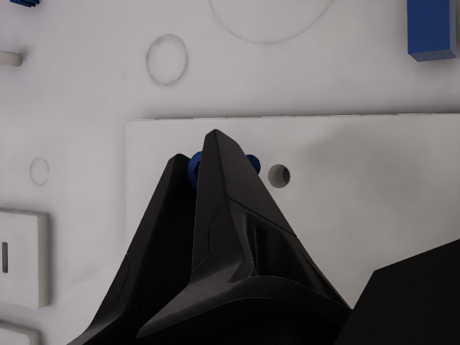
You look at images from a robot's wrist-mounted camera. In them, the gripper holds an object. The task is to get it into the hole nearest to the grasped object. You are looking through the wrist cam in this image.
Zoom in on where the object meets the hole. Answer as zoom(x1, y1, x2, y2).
zoom(220, 110, 320, 210)
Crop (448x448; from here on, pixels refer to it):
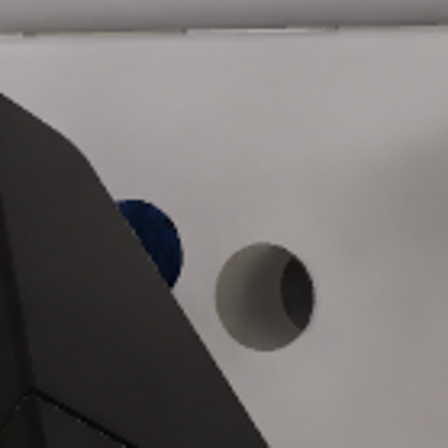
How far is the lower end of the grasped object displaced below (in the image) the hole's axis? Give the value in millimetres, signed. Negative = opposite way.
-4
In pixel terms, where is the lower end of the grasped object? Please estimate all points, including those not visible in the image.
(136, 252)
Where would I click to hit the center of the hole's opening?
(263, 297)
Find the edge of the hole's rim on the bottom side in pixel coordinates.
(268, 350)
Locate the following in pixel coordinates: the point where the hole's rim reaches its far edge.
(215, 301)
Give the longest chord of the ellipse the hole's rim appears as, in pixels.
106
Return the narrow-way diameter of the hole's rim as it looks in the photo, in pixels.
97
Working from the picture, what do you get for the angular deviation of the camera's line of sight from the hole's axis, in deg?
24
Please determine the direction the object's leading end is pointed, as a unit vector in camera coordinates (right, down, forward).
[0.53, -0.07, 0.84]
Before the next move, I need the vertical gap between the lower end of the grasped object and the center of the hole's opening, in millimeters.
22
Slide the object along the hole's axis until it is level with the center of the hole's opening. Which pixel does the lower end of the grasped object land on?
(255, 244)
